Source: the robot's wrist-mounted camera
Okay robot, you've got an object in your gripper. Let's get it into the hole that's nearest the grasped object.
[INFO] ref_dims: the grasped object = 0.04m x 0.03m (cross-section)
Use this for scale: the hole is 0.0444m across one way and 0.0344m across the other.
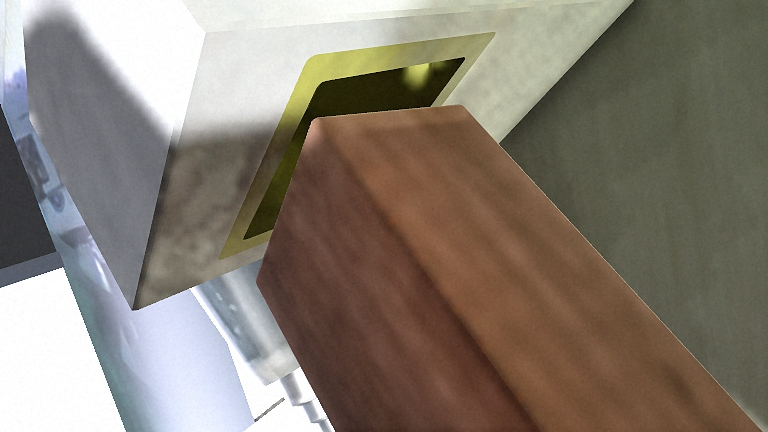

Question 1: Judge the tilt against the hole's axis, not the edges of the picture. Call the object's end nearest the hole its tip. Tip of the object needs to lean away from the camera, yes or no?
No
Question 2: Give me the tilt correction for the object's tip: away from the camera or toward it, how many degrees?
Toward the camera, 11°
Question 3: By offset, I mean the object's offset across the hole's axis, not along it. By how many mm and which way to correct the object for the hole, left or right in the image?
3.9 mm right
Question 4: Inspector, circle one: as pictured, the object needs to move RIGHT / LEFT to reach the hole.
Right
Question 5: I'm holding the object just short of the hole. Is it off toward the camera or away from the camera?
It's off toward the camera.
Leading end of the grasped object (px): (352, 194)
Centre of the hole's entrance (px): (349, 153)
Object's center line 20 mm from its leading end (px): (414, 283)
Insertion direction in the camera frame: [-0.56, -0.79, 0.24]
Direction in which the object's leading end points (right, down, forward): [-0.53, -0.73, 0.43]
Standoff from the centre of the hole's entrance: 8.7 mm
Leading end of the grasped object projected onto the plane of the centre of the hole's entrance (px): (326, 157)
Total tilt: 11°
